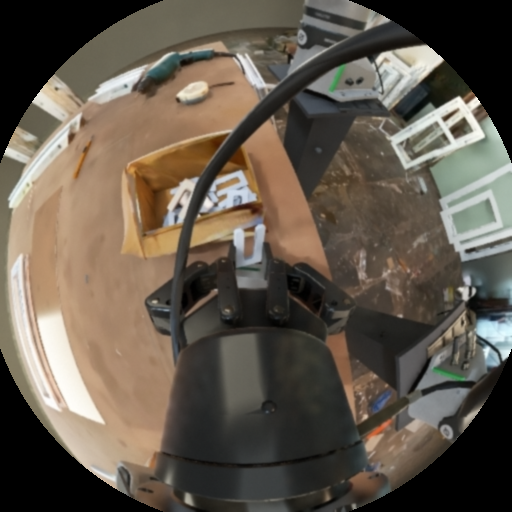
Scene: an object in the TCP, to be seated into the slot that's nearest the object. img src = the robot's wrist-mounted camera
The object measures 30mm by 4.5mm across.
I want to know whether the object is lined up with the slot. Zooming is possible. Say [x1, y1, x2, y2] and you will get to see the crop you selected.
[200, 190, 300, 290]
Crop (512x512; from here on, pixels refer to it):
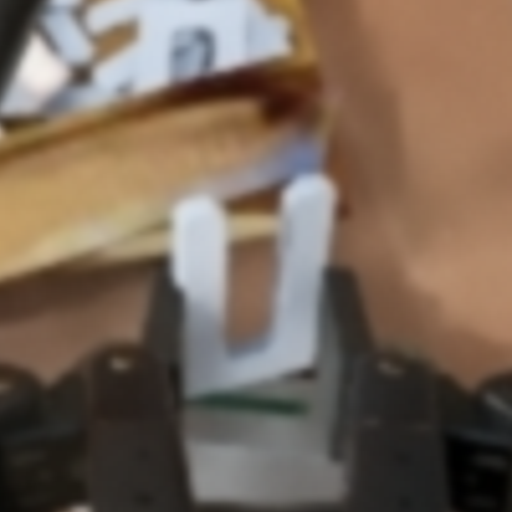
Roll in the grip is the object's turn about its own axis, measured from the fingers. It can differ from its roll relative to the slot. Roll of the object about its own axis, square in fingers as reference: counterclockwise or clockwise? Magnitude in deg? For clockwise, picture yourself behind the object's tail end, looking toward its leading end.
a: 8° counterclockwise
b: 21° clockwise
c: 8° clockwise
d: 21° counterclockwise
d
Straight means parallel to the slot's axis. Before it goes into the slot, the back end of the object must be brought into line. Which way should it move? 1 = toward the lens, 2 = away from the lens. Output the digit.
2
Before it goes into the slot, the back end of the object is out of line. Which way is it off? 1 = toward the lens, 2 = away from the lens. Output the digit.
1
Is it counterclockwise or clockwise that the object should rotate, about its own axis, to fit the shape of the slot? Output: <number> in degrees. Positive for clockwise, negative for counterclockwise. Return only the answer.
28
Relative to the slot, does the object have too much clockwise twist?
No.
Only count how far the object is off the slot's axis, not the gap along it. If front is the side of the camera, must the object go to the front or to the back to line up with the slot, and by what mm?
To the back, 6 mm.
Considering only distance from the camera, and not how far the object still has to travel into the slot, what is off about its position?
It is too close to the camera
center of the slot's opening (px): (226, 401)
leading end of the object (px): (245, 377)
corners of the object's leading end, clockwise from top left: (175, 386), (306, 352), (314, 367), (181, 402)
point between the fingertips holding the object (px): (252, 309)
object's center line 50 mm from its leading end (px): (256, 192)
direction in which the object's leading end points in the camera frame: [-0.07, 0.68, 0.73]
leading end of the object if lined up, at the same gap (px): (228, 362)
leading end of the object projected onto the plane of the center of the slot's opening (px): (243, 416)
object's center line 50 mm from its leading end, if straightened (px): (257, 150)
